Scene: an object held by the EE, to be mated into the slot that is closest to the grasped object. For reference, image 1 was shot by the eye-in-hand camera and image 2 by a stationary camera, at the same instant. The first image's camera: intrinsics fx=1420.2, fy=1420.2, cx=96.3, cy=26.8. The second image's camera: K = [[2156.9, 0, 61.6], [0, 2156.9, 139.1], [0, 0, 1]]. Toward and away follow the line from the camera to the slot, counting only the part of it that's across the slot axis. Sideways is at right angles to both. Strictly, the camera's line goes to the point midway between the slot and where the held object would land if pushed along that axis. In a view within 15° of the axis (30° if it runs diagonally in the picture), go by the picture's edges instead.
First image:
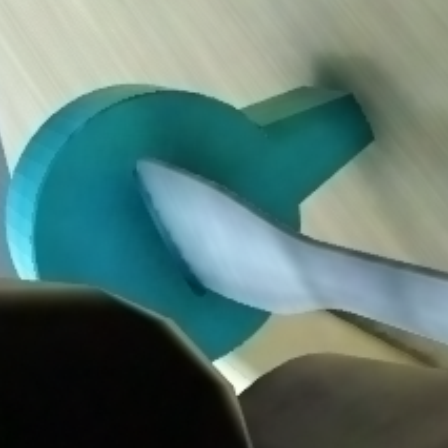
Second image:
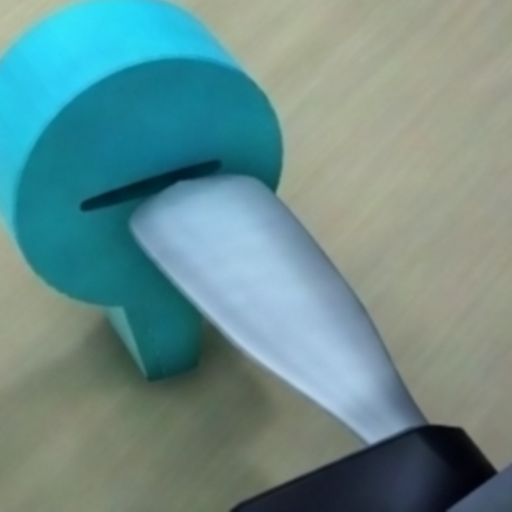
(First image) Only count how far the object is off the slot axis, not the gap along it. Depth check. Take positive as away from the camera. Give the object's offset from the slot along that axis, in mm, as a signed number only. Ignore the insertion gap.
-3.3

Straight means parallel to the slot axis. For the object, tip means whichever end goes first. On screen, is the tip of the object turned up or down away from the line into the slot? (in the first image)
down
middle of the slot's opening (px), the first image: [170, 232]
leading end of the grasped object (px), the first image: [162, 217]
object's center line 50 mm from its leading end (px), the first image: [290, 255]
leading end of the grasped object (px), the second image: [180, 185]
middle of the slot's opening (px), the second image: [151, 186]
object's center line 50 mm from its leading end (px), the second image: [335, 378]
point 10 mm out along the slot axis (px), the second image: [176, 219]
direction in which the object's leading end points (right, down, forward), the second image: [-0.37, -0.50, 0.78]
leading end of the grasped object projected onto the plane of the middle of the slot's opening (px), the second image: [172, 176]
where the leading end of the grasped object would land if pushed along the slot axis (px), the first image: [156, 214]
